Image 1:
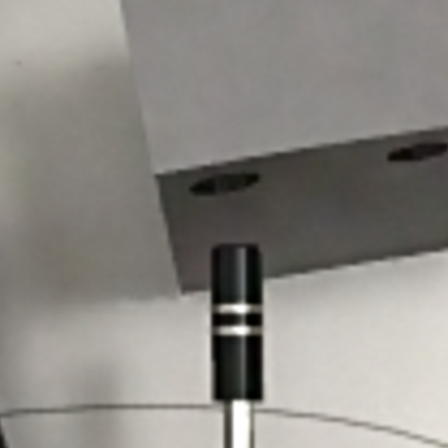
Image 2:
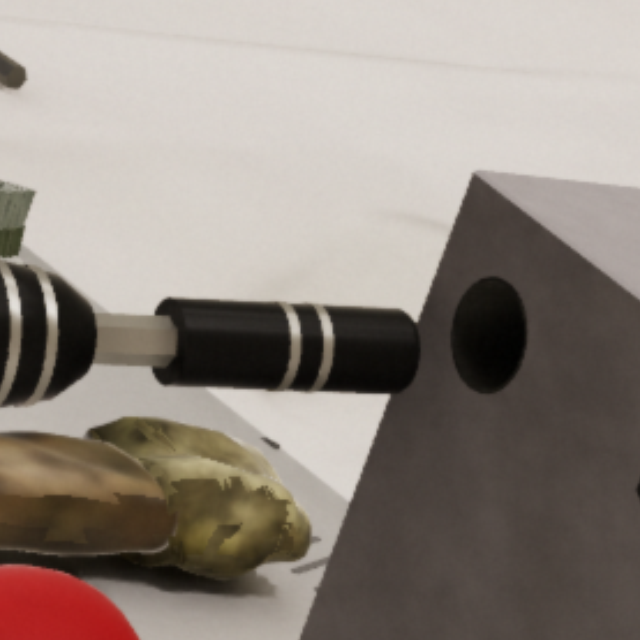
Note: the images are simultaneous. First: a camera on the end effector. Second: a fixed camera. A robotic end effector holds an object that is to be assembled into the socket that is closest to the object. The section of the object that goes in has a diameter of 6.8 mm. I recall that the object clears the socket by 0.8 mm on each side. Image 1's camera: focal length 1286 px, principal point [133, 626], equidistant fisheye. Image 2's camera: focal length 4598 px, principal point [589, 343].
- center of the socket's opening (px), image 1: [225, 183]
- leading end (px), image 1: [236, 246]
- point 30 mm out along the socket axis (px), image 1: [270, 419]
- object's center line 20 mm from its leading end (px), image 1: [238, 406]
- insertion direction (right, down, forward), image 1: [-0.18, -0.98, -0.06]
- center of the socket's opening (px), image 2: [488, 335]
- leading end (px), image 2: [401, 351]
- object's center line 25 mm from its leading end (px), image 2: [98, 338]
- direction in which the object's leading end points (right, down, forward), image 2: [0.86, 0.04, 0.50]
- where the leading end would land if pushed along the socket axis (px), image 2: [479, 357]
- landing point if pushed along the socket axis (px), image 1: [224, 188]

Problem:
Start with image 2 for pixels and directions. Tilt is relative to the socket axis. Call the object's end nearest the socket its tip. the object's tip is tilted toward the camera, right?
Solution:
yes

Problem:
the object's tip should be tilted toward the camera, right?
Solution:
no

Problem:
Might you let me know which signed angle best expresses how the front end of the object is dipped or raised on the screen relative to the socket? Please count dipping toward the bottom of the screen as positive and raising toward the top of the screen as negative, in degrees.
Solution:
-2°

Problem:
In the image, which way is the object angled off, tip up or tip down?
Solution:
Tip up

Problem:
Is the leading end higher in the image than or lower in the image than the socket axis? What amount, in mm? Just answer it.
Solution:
lower, 2 mm

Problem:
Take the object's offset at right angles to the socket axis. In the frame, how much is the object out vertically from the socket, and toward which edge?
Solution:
2 mm, toward the bottom edge

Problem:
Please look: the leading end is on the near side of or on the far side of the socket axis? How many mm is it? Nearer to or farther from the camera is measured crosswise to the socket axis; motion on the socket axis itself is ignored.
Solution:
far side, 1 mm

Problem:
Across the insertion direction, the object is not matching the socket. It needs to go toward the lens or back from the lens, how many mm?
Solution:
Toward the lens, 1 mm.

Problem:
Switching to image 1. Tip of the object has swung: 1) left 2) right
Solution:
2

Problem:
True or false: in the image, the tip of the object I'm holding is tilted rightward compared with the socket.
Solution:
True
